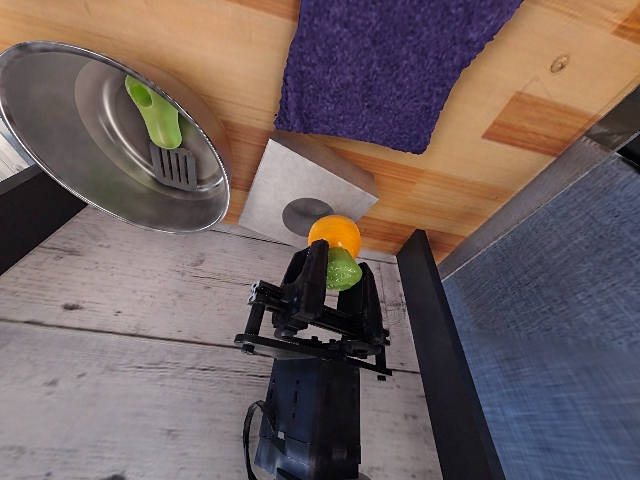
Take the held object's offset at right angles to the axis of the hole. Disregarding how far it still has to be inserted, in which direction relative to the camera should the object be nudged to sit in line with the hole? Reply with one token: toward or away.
toward

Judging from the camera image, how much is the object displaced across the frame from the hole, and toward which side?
20.4 mm toward the right

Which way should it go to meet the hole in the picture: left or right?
Left

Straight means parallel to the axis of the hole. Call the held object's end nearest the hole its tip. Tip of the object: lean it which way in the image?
Right

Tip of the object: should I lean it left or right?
Right.

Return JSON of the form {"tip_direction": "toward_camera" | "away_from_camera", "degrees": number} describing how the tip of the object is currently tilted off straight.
{"tip_direction": "away_from_camera", "degrees": 5}

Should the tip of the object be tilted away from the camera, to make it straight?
No
